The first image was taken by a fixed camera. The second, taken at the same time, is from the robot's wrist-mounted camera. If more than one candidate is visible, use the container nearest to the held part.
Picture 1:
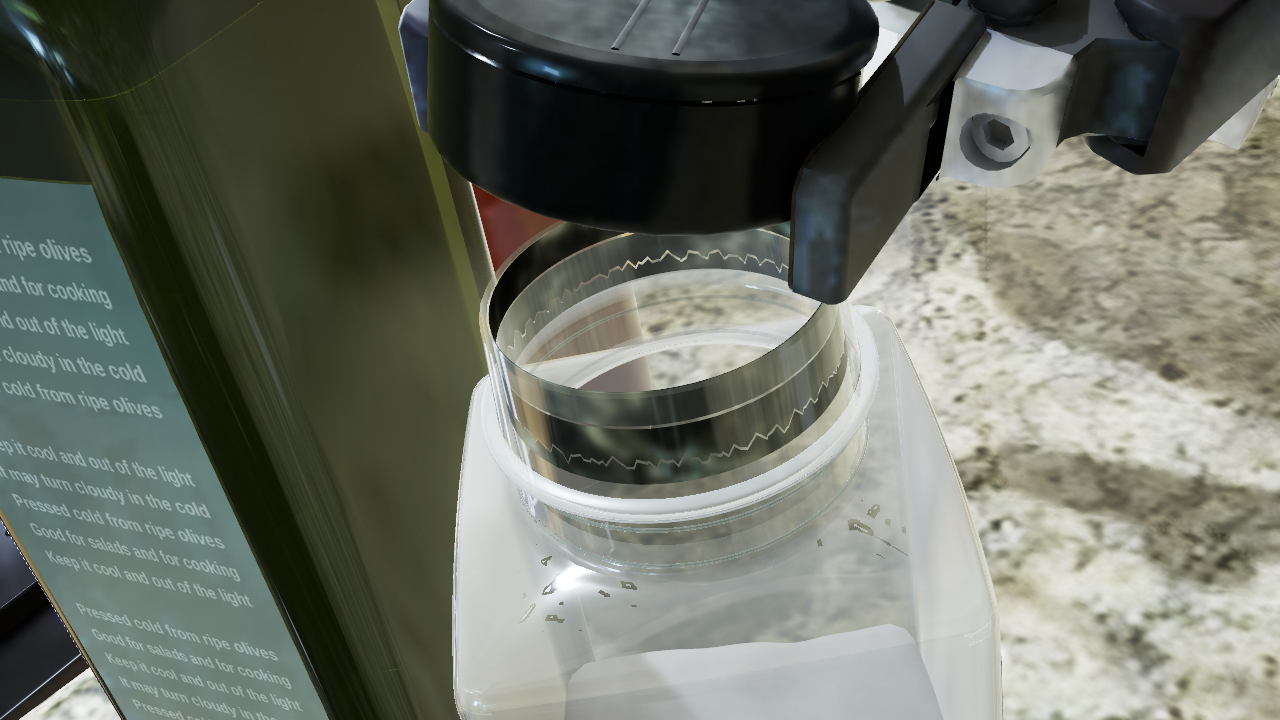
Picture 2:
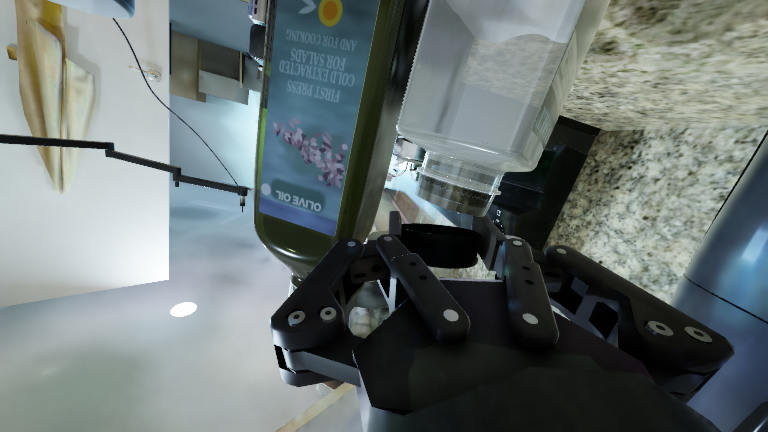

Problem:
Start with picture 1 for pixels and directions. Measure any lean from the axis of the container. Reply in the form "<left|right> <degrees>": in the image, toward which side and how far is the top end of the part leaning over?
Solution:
right 15

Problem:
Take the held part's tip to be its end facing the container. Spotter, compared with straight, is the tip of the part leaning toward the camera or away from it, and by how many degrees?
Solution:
Toward the camera, 2°

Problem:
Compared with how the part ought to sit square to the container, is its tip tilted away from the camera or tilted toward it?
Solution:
Toward it

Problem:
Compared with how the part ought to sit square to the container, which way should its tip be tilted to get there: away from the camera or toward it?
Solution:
Away from the camera

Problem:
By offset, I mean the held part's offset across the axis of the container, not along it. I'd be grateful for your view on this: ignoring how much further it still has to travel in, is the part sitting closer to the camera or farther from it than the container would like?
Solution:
farther

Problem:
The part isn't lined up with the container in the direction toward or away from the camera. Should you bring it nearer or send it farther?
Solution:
Nearer

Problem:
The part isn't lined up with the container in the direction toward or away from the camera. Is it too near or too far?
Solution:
Too far

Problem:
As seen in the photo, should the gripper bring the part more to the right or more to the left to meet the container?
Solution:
It should bring it more to the left.
